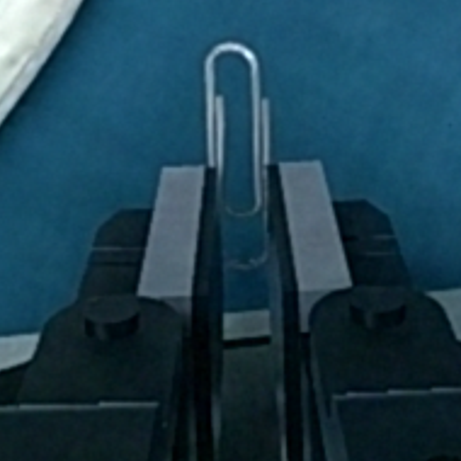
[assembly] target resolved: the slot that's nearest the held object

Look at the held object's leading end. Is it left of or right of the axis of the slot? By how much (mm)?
2.3 mm right

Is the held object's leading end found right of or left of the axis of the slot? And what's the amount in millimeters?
2.3 mm right

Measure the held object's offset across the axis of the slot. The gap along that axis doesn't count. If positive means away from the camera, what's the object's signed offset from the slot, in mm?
-4.8 mm

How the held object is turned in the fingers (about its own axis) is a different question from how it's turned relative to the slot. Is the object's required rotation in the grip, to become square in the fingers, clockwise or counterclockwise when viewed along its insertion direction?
Counterclockwise

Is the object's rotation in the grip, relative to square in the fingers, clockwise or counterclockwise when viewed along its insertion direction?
Clockwise

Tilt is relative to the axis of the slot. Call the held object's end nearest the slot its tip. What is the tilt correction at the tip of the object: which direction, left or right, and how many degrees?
Right, 8°

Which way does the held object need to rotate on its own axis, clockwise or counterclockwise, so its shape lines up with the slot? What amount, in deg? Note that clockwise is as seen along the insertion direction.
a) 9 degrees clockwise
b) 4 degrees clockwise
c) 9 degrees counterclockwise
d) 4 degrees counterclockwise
c

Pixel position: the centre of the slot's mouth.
[236, 343]

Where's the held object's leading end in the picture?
[243, 270]

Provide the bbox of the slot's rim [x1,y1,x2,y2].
[199, 334, 273, 352]

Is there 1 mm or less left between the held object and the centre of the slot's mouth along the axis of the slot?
no

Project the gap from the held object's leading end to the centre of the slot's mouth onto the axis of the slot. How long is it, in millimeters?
11.6 mm

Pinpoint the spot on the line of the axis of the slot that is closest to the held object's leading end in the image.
[221, 257]

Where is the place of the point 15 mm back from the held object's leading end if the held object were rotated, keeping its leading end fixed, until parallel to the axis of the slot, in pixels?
[222, 153]

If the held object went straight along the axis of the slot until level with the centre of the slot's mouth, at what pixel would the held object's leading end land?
[258, 358]

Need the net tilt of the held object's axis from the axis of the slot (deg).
8
